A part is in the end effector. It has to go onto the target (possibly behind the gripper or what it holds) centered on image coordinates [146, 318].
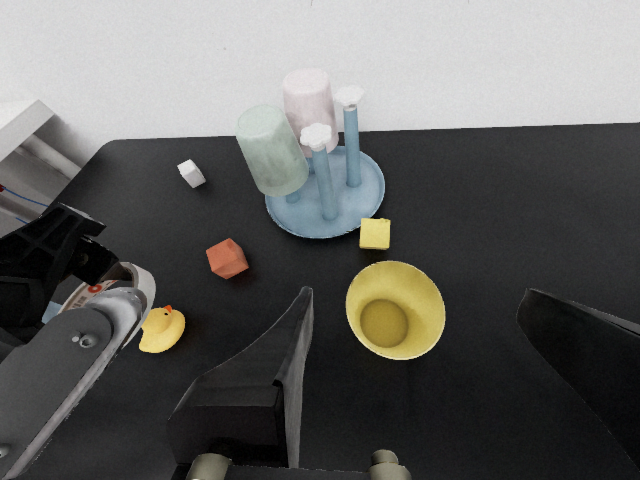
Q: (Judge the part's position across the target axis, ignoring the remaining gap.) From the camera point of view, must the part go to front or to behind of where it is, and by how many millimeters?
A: To behind, 2.1 mm

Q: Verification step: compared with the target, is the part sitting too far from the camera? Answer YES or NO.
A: NO

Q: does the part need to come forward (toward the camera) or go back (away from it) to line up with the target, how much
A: back, 2.1 mm

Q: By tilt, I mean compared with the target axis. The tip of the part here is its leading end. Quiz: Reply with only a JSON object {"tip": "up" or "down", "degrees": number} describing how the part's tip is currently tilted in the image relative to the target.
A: {"tip": "down", "degrees": 2}

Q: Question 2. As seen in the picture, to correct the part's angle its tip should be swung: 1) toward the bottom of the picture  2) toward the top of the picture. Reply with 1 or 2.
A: 2

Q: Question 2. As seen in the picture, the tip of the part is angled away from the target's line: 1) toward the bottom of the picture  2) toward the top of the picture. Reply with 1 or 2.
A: 1

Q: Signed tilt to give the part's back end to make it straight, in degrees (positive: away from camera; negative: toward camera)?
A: -8°

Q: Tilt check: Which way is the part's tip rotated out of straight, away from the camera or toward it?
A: The tip is rotated 8° toward the camera.

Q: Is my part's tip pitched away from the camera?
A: No.
